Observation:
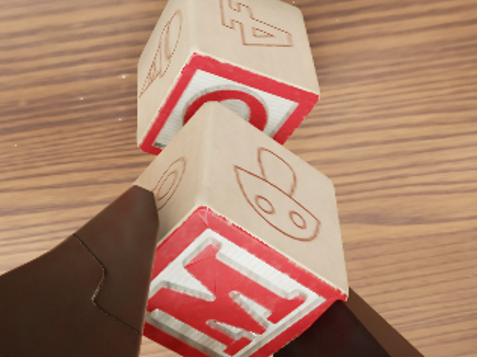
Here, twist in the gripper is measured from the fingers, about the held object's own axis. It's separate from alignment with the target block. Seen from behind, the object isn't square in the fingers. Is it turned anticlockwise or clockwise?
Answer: clockwise
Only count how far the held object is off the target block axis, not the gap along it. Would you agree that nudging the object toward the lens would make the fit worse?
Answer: Yes
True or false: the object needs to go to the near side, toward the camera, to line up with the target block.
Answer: False
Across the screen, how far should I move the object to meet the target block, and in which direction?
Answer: 1.5 mm to the right
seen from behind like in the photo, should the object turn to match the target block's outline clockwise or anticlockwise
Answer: anticlockwise
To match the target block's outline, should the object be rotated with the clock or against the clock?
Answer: against
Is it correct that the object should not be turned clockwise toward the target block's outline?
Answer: Yes
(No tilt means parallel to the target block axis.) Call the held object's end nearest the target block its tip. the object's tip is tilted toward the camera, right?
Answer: no
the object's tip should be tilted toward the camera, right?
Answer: yes
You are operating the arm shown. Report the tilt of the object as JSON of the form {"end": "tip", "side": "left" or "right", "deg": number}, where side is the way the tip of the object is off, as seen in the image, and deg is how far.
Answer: {"end": "tip", "side": "right", "deg": 5}
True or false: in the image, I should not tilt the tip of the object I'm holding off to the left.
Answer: False
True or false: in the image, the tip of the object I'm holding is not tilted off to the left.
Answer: True
